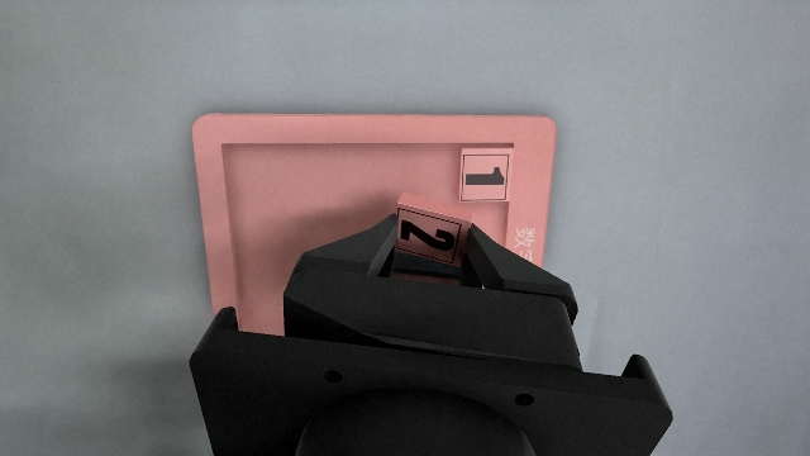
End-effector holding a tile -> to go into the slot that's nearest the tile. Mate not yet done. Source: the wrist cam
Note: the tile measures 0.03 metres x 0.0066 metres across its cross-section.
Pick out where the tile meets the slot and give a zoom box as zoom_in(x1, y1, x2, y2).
zoom_in(340, 180, 490, 330)
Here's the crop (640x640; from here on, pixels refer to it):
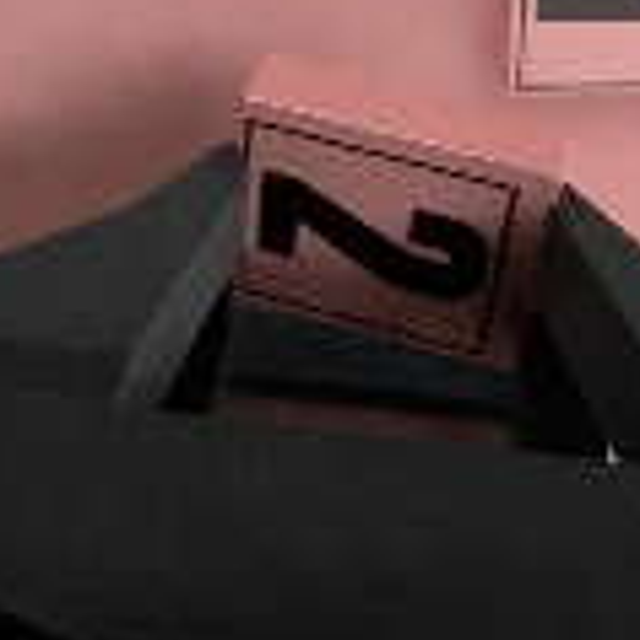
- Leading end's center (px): [377, 310]
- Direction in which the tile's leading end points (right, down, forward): [-0.06, 0.65, 0.76]
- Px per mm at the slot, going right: 9.6
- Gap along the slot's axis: 6.8 mm
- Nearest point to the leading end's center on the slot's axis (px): [370, 325]
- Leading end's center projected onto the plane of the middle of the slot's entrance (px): [370, 349]
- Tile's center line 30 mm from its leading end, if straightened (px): [411, 113]

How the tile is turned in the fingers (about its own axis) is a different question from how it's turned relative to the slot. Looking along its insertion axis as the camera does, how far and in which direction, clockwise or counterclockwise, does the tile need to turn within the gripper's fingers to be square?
It needs to turn 11° counterclockwise in the fingers.

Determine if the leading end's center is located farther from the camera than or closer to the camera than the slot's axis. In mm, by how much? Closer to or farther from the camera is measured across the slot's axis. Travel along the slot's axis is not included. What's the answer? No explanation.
Farther, 2.1 mm

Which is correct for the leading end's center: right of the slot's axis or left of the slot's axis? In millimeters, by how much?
Right, 0.4 mm

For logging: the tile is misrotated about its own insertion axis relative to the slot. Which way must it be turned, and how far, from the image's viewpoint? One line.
counterclockwise 11 degrees

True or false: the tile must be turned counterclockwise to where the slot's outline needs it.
True
